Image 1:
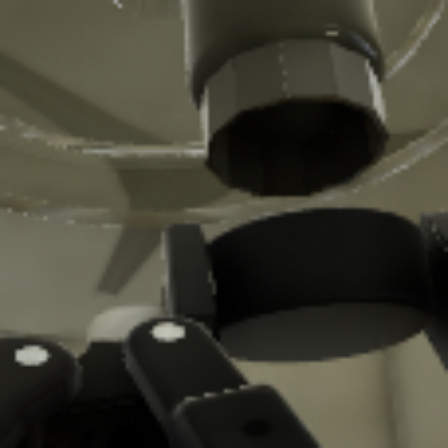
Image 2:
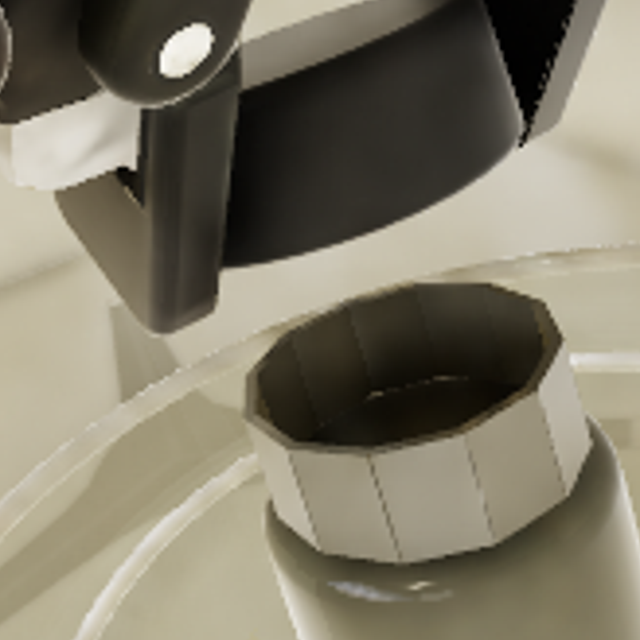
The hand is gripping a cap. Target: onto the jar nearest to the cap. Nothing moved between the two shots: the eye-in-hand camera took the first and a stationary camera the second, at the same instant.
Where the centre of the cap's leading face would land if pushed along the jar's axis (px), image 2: (385, 357)
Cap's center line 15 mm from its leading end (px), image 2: (288, 65)

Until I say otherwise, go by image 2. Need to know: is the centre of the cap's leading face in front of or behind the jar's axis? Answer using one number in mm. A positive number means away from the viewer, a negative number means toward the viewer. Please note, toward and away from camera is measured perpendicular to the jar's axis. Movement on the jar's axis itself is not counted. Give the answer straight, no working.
+1
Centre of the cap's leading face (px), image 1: (311, 249)

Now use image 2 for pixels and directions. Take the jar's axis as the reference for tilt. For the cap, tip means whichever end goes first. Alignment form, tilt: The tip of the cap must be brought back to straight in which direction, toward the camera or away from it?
The tip must be brought back 6° away from the camera.
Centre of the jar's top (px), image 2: (395, 359)

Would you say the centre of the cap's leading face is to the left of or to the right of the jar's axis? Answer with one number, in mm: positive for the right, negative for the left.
-1

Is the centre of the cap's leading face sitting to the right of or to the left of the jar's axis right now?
Left
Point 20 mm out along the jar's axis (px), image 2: (348, 202)
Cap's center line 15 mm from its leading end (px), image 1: (318, 325)
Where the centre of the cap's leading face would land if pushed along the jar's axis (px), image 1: (298, 154)
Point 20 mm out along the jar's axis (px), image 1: (309, 239)
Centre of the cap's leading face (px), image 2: (334, 191)
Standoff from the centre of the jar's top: 21 mm

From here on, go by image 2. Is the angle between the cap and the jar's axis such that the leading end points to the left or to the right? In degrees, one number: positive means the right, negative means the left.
+3
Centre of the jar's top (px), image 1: (297, 150)
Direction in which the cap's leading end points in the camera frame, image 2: [0.36, 0.92, 0.15]
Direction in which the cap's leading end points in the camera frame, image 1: [-0.02, -0.83, 0.55]

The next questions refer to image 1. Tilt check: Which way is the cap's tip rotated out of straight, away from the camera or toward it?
The tip is rotated 6° toward the camera.

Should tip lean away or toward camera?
away
